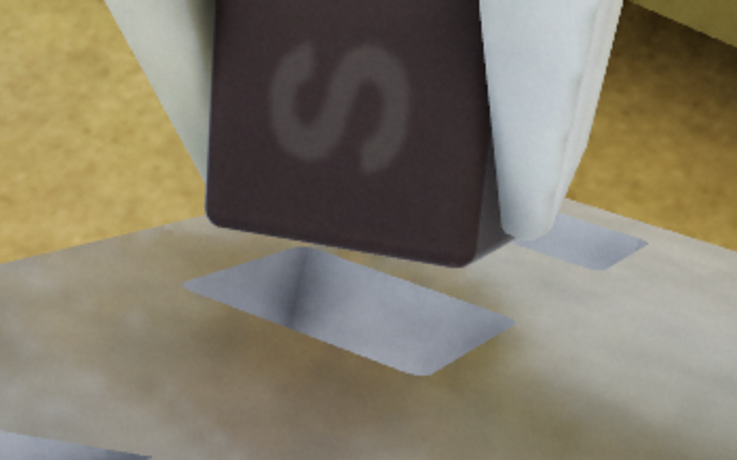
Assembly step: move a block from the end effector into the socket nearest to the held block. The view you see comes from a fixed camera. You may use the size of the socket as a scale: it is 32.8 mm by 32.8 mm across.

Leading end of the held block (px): (382, 228)
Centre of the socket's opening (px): (356, 303)
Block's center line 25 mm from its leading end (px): (403, 6)
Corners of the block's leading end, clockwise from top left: (198, 228), (315, 192), (547, 229), (466, 275)
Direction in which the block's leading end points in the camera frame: [-0.08, 0.94, 0.33]
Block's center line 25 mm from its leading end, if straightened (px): (433, 11)
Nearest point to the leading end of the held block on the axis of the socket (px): (376, 216)
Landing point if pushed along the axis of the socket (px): (360, 318)
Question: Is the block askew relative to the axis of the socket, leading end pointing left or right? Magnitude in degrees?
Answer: Right, 8°
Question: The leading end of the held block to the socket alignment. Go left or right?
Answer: Left
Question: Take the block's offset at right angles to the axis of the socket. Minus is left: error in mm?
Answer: 1.0 mm
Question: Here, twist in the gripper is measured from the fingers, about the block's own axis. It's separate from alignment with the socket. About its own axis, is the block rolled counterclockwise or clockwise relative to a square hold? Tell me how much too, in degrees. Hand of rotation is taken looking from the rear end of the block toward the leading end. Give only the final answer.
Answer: 0°
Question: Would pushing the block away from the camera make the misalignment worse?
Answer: No
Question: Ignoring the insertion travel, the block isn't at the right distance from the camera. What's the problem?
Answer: It's too close to the camera.
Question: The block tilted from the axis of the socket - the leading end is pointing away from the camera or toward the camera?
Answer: Toward
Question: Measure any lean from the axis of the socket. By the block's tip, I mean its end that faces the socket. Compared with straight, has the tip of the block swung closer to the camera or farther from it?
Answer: closer
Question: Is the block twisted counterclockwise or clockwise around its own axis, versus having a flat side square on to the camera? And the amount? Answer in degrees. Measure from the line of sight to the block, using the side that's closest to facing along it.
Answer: Clockwise, 21°
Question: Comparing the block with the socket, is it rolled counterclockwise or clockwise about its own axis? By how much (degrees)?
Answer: Counterclockwise, 3°
